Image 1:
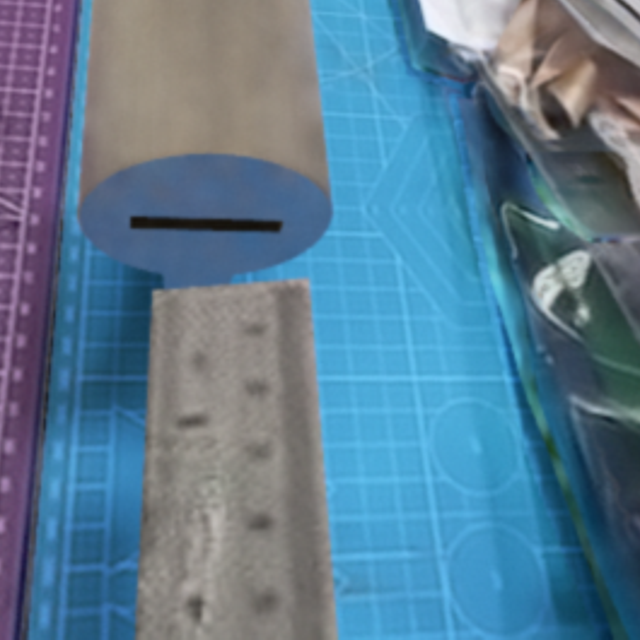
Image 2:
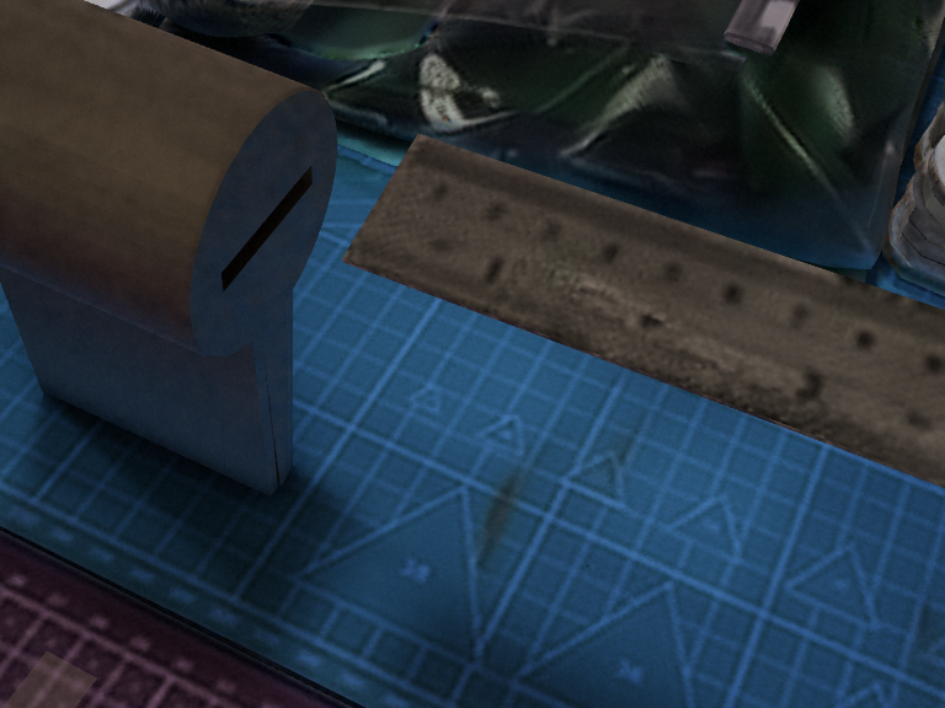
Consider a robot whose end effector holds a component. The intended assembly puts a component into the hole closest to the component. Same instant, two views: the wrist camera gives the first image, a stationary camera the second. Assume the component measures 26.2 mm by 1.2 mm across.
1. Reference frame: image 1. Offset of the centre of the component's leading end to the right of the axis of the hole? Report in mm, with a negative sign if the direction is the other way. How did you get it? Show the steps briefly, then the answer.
Leading end at [231, 286], hole at [207, 224]
Gap along the axis ≈ 20.2 mm
Pushed straight in, it lands at [227, 183]
Its miss has a component of 21.0 px to the right
Scale that way ≈ 5.34 px/mm
Offset = 21.0 / 5.34 = 3.9 mm
=> 3.9
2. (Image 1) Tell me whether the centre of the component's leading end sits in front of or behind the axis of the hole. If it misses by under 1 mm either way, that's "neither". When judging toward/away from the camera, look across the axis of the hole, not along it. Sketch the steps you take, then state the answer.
Image 1: leading end at [231, 286], hole at [207, 224]
Image 2: leading end at [381, 196], hole at [268, 226]
Let g be the gap along the axis, d the offset away from image 1's camera, and s the offset to the right in image 1
s ≈ 3.9 mm
In image 1 it looks 10.3 mm out along the axis: 0.87 g + 0.49 d - 0.01 s = 10.3
In image 2 it looks -11.4 mm across the axis (down is positive): 0.54 d - 0.84 s = -11.4
Solving: g = 20.4 mm, d = -15.0 mm
=> in front
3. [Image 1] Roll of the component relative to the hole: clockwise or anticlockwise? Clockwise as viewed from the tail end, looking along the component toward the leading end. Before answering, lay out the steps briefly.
Across its leading end, its midline runs from [153, 292] to [309, 279]
Matched to the hole, that would run from [151, 282] to [308, 289]
So it's rolled about 14° anticlockwise
=> anticlockwise
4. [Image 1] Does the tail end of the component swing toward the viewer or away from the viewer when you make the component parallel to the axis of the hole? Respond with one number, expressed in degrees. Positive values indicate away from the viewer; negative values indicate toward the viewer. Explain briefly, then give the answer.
If it were straight, the component would be seen about 66° from end-on
It's seen about 60° from end-on
Its tail end leans 66 - 60 = 6° toward the viewer, so its leading end points away from the viewer
=> 6
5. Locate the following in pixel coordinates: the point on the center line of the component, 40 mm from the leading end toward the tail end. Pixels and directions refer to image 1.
[234, 538]
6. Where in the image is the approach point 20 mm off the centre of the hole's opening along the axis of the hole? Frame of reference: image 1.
[209, 318]
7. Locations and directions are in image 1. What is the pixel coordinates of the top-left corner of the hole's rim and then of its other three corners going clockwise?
[129, 216], [283, 220], [279, 232], [130, 228]
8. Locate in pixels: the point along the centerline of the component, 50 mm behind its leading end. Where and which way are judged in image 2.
[672, 299]
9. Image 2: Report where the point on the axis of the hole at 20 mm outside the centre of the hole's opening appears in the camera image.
[371, 268]
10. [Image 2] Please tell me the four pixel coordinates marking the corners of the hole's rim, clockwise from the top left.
[311, 164], [312, 184], [223, 292], [221, 273]
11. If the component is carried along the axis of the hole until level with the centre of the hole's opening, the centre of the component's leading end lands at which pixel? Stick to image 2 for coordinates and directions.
[272, 153]
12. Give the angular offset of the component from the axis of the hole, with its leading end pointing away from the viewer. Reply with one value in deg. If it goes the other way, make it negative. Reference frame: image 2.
5
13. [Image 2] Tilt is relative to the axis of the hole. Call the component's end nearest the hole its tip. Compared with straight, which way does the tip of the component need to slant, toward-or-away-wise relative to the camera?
Toward the camera
